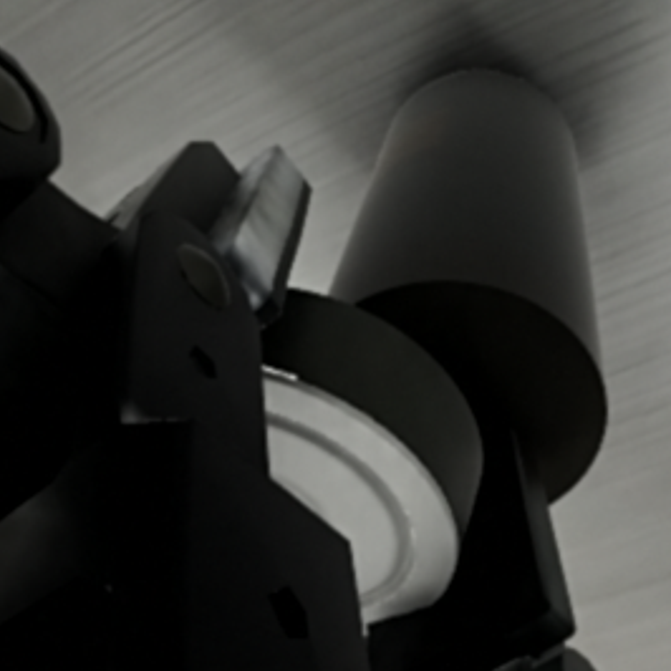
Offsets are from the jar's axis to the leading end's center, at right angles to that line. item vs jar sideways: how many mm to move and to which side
16.6 mm, right
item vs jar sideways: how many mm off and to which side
16.6 mm, left
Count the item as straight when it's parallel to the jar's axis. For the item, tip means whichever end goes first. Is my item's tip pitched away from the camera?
No.
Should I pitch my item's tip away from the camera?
Yes.
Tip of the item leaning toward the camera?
Yes
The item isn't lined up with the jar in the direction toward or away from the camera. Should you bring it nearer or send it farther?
Farther
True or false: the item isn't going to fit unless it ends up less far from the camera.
False
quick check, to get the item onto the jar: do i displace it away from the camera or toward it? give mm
away from the camera, 4.9 mm
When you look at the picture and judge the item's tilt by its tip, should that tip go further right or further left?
The tip should go further left.
